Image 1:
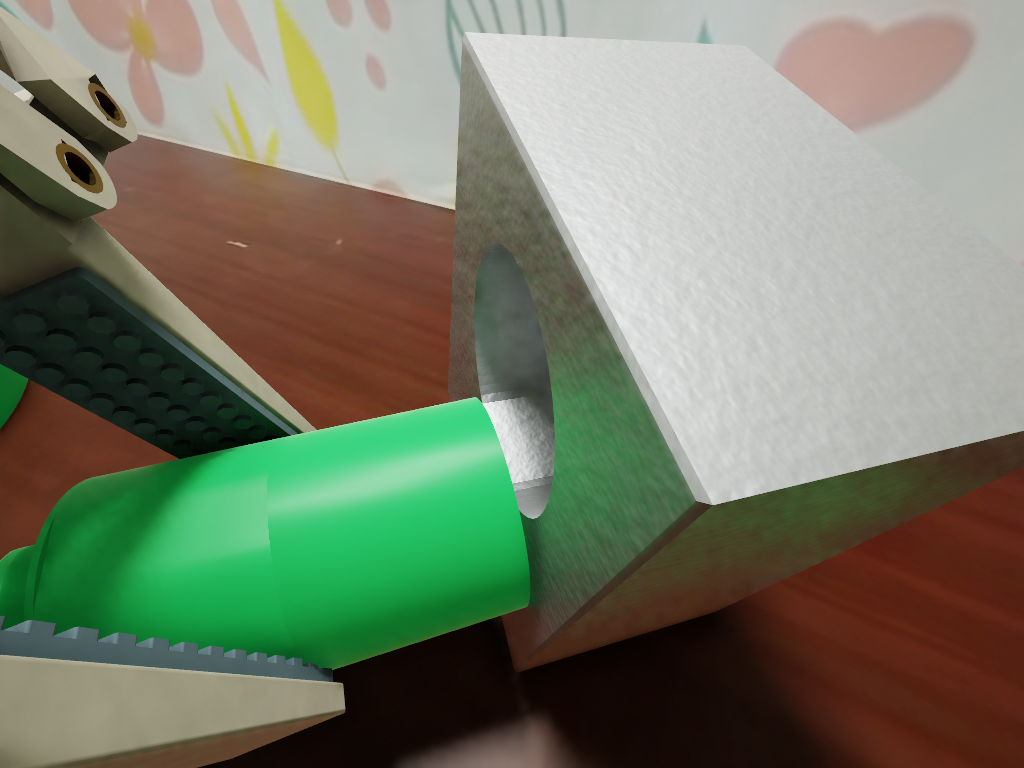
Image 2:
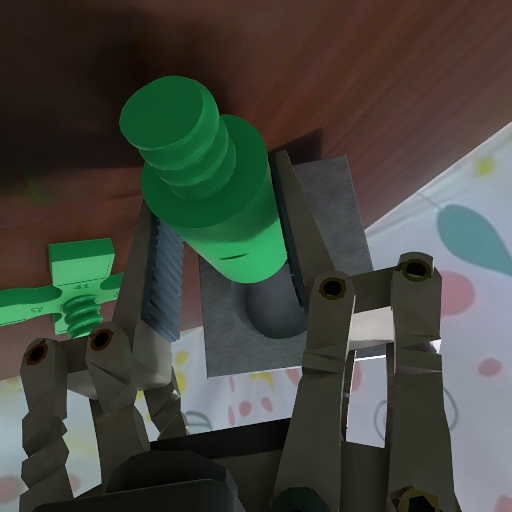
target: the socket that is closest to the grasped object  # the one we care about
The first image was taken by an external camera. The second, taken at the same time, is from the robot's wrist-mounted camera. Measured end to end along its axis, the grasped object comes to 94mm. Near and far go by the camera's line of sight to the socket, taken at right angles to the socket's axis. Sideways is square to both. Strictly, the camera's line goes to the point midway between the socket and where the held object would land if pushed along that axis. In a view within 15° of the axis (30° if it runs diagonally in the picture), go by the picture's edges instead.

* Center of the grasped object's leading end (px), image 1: [495, 498]
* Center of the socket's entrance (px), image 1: [505, 382]
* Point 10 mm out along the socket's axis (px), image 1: [448, 390]
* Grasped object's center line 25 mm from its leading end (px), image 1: [369, 531]
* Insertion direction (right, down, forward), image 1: [0.96, -0.14, 0.26]
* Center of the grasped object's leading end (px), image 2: [249, 242]
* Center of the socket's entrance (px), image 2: [278, 288]
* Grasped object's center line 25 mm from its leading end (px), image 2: [236, 222]
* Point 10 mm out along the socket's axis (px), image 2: [275, 284]
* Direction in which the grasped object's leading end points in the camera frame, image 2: [0.21, 0.32, 0.92]
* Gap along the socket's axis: 1.8 mm
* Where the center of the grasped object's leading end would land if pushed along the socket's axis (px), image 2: [250, 243]
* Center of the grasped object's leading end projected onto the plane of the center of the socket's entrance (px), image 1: [504, 496]
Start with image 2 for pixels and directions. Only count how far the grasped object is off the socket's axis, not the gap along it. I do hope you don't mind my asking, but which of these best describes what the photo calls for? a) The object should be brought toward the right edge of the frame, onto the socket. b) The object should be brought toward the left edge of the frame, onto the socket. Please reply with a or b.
a
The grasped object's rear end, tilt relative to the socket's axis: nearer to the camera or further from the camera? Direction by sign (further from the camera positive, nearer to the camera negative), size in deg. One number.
3
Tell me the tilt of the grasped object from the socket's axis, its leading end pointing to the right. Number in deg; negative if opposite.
1
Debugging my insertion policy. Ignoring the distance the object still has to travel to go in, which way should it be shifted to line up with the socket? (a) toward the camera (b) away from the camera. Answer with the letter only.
a
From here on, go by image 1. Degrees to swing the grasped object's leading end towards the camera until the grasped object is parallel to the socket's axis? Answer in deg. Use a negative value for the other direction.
-2
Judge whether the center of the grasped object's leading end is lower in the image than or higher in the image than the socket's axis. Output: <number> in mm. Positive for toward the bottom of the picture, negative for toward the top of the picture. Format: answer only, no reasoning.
21.0
